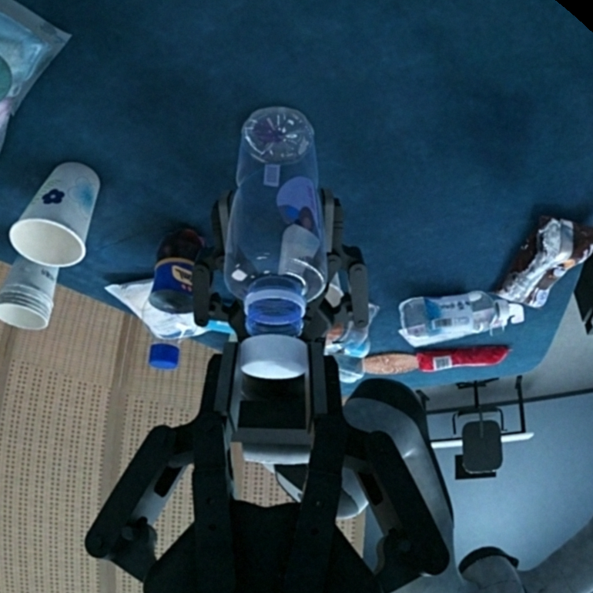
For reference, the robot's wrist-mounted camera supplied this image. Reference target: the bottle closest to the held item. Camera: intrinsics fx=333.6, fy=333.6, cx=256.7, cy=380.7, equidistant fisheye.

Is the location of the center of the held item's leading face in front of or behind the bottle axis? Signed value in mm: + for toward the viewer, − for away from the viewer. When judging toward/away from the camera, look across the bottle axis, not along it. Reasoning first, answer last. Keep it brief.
Leading end at (274, 346), bottle at (274, 331)
Gap along the axis ≈ 10.6 mm
Pushed straight on, it lands at (274, 326)
Its miss has a component of 4.9 px toward the viewer
Scale that way ≈ 0.81 px/mm
Offset = 4.9 / 0.81 = 6.0 mm
Answer: +6.0
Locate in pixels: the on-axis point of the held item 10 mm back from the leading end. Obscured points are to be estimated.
(273, 366)
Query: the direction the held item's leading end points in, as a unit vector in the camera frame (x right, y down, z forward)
[0.05, -0.97, 0.24]
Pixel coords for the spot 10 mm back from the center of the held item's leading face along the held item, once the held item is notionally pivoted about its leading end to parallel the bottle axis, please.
(273, 366)
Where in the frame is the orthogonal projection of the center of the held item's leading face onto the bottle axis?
(273, 351)
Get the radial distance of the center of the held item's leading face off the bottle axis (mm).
6.1
